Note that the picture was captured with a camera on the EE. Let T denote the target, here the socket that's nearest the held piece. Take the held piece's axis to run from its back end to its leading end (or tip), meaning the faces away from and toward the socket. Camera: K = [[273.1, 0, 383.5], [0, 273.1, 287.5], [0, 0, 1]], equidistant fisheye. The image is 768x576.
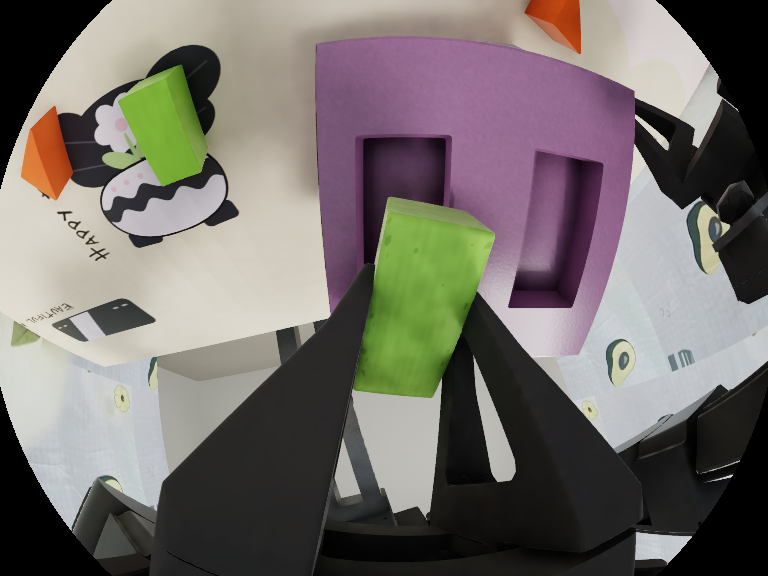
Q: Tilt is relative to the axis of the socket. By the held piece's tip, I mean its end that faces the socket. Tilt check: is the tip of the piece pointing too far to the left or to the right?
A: left
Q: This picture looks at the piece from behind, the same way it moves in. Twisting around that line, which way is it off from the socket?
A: Clockwise.
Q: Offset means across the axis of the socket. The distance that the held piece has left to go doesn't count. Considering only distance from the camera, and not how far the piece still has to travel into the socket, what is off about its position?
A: It is too far from the camera
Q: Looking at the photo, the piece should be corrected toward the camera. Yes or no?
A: Yes
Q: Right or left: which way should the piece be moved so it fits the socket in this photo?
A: left
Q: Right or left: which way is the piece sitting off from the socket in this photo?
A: right
